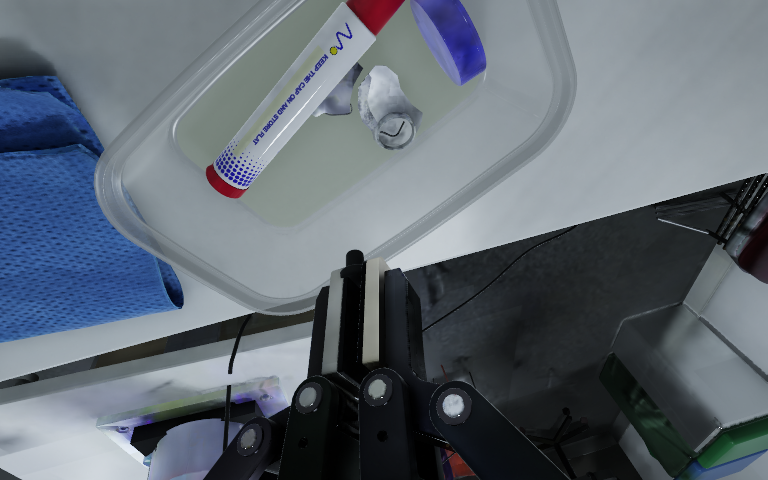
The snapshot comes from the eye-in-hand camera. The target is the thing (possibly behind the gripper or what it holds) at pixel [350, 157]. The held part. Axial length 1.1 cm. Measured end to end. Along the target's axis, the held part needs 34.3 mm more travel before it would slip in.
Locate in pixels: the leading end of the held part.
(354, 253)
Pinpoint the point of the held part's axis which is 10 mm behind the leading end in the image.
(355, 278)
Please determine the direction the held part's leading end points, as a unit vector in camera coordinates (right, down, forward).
[-0.09, -0.78, 0.62]
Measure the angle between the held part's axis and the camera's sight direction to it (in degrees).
54°
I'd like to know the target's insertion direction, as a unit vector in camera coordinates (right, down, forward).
[-0.22, -0.62, 0.75]
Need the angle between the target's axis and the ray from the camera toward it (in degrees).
28°
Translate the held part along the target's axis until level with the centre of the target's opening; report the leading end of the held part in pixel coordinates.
(340, 199)
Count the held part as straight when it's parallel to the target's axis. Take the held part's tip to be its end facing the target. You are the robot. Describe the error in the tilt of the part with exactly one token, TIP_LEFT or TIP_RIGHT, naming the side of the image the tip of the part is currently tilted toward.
TIP_RIGHT
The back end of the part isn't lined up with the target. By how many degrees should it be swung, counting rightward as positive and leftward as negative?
+10°
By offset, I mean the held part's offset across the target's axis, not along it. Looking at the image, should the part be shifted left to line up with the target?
No
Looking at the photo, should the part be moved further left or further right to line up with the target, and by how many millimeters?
Further right, 8.5 mm
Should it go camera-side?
Yes.
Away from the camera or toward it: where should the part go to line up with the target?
Toward it
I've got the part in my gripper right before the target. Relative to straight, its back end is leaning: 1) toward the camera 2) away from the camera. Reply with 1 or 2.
2
